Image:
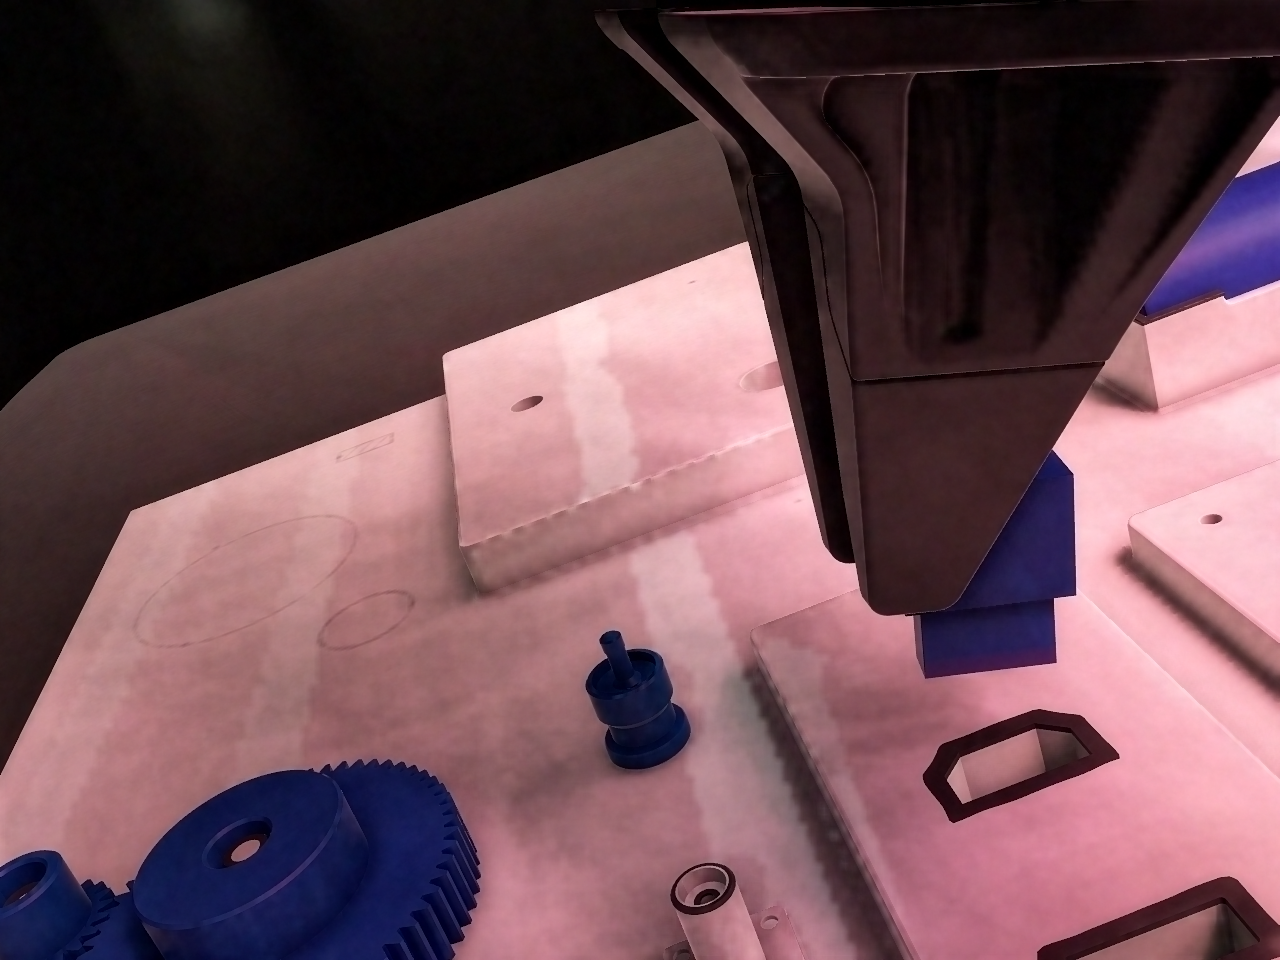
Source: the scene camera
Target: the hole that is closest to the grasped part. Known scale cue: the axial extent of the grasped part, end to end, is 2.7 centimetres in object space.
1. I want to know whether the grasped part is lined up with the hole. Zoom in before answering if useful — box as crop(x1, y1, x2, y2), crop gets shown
crop(780, 470, 1150, 840)
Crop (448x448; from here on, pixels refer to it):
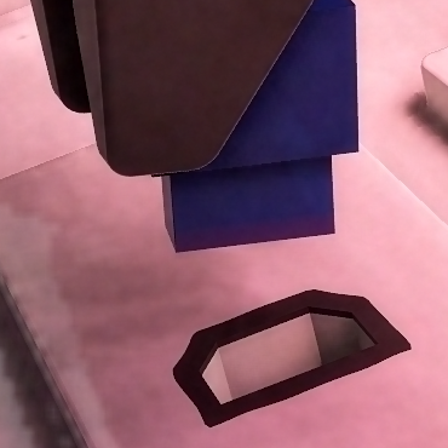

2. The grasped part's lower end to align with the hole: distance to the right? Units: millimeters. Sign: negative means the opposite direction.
0

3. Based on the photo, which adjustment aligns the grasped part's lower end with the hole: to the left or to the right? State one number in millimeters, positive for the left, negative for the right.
0

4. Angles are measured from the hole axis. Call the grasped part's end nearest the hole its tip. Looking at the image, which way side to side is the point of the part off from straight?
Left

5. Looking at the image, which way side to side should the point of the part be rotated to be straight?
Right

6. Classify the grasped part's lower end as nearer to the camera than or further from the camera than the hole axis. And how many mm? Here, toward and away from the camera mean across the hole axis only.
2 mm further

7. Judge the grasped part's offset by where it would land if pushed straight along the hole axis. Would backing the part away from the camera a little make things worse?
Yes

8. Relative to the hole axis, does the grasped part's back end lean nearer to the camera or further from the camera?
further

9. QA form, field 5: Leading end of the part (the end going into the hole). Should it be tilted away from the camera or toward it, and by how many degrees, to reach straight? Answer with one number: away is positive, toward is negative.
5°
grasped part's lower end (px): x=246, y=225
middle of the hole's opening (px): x=280, y=348
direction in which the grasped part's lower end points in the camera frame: [0.14, 0.93, 0.35]
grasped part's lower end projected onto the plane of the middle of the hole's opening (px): x=275, y=339
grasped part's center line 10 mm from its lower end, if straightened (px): x=226, y=148
